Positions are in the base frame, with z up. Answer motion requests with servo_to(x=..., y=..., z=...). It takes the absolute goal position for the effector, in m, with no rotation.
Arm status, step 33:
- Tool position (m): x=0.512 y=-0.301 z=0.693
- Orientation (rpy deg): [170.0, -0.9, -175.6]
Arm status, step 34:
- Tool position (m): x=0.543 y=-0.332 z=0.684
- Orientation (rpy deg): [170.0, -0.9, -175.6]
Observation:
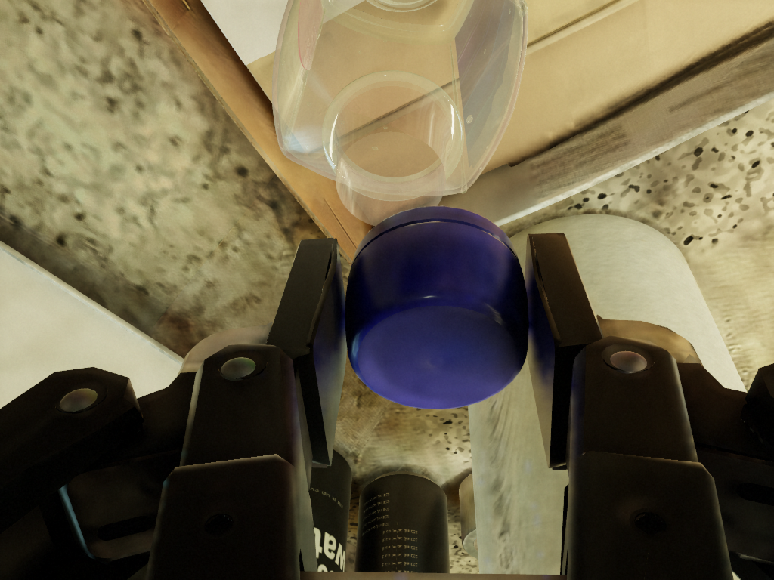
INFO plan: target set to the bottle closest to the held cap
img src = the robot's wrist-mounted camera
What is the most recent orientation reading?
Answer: [170.0, -0.9, -175.6]
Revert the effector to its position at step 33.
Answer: servo_to(x=0.512, y=-0.301, z=0.693)
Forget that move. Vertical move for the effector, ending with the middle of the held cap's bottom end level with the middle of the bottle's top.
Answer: servo_to(x=0.543, y=-0.332, z=0.658)
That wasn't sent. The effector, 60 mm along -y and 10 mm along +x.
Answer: servo_to(x=0.553, y=-0.392, z=0.684)
